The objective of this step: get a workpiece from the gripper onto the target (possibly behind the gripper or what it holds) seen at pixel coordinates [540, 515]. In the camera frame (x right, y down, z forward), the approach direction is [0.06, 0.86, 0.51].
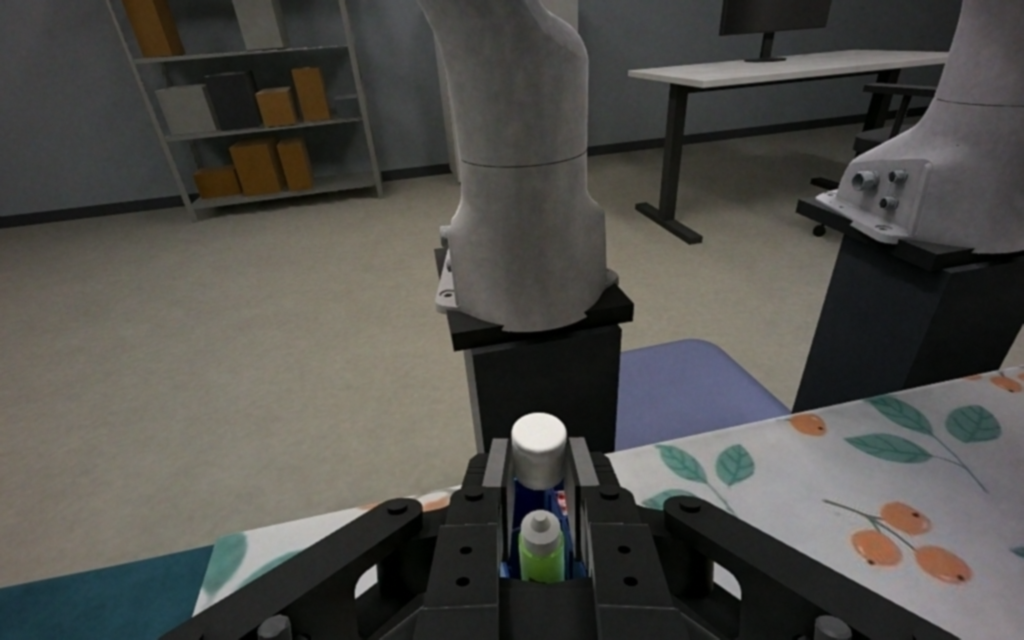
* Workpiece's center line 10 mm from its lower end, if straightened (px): (538, 448)

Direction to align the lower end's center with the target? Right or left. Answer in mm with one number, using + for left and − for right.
0.5
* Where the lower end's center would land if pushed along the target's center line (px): (541, 524)
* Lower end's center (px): (539, 469)
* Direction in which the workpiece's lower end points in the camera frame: [0.04, 0.85, 0.52]

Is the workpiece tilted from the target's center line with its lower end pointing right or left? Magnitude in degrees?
1.5 deg left
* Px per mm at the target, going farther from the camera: 2.2

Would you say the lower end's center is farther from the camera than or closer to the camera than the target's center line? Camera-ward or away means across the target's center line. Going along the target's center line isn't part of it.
Closer

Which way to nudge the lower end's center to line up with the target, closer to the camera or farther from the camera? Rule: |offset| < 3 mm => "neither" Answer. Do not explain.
Farther
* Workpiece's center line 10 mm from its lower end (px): (539, 448)
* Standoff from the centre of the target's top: 29.0 mm
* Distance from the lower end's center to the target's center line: 3.7 mm
